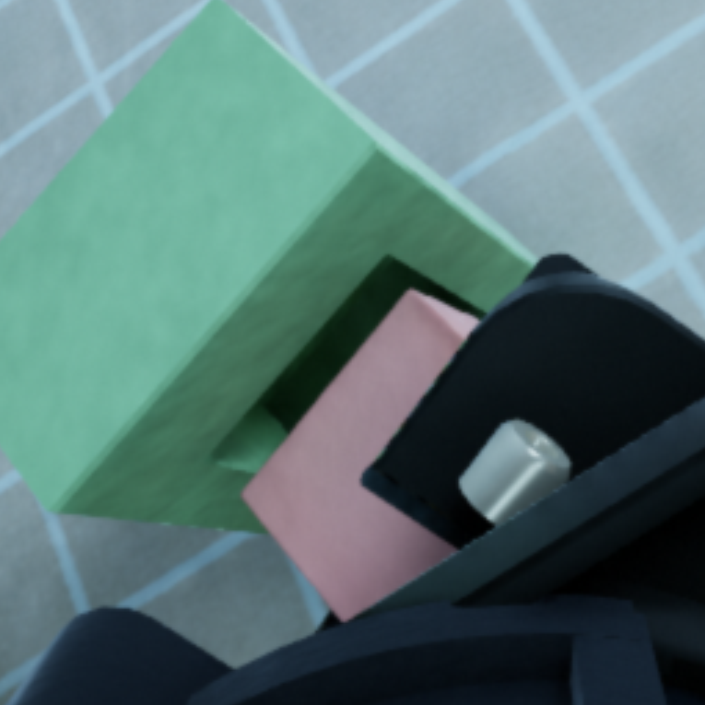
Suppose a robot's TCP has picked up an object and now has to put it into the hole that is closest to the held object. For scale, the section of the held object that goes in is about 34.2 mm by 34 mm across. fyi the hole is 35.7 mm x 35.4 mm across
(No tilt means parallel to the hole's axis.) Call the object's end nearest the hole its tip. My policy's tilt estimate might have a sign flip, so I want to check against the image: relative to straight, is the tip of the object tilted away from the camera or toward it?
The tip is tilted away from the camera.
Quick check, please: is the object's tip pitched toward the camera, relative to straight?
No
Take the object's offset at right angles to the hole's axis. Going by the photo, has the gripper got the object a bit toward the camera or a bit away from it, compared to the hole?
A bit toward the camera, 1.7 mm.
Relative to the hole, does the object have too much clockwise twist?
No.
